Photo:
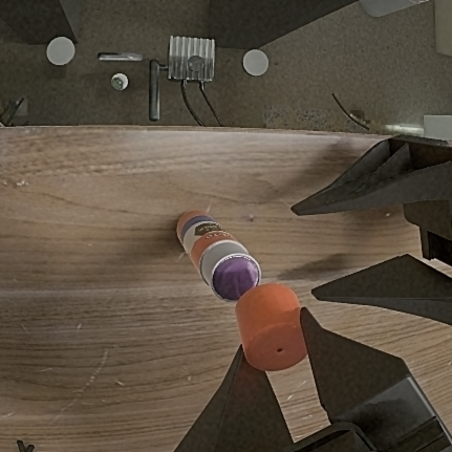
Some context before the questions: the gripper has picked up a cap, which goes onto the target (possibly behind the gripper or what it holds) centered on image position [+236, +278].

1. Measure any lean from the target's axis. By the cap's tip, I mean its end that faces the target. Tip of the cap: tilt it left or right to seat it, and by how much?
Left by 8.5°

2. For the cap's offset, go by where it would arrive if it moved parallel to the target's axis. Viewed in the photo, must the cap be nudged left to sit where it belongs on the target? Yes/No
Yes

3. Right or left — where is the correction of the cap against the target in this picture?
Left

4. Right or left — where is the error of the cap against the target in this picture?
Right

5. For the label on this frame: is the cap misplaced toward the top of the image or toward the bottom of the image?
Bottom

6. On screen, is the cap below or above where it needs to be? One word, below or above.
below

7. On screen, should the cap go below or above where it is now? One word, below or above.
above

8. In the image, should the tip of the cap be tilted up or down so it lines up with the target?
down

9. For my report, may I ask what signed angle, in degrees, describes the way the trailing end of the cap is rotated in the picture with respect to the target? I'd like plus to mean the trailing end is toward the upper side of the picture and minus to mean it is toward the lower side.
-15.6°

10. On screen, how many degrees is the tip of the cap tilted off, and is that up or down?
15.6°, up
